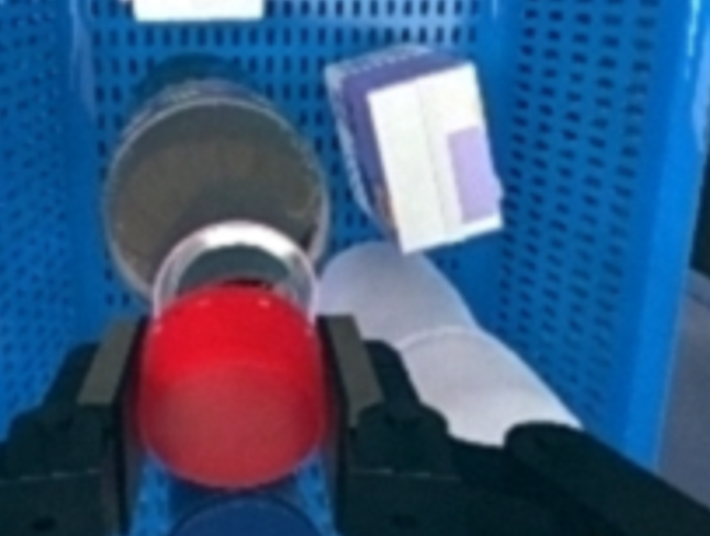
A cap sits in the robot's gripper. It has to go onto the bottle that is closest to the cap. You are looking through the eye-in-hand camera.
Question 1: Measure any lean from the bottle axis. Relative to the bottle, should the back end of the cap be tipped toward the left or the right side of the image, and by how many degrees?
Toward the right side, 7 degrees
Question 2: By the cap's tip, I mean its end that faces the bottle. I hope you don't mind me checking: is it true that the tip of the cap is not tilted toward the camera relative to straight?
No
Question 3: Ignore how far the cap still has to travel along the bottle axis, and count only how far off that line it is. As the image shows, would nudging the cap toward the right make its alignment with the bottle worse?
No
